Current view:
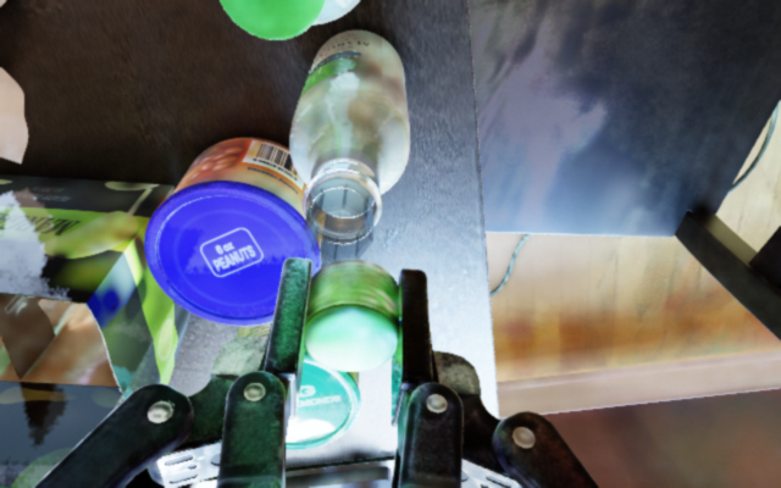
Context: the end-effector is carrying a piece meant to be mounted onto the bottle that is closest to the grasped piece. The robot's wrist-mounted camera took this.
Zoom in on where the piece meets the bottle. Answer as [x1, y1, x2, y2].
[220, 170, 440, 390]
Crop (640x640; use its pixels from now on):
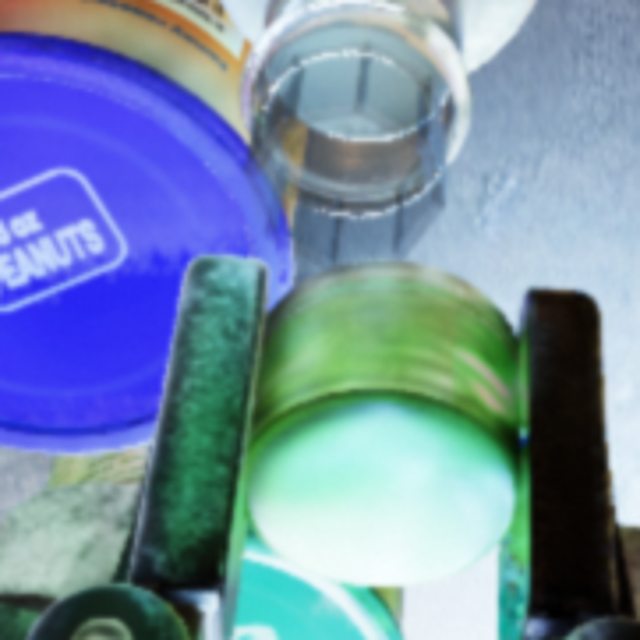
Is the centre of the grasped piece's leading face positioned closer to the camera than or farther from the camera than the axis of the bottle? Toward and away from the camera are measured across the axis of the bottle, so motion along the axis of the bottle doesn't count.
Farther
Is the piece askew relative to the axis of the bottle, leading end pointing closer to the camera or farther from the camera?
Closer
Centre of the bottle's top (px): x=345, y=190
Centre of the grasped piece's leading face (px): x=388, y=361
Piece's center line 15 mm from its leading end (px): x=380, y=474
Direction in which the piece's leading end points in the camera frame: [-0.01, -0.60, 0.80]
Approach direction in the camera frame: [-0.01, -0.54, 0.84]
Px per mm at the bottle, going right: 9.9
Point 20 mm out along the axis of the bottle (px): x=330, y=306
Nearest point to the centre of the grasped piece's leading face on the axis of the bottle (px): x=333, y=280
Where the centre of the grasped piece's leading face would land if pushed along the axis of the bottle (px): x=394, y=267
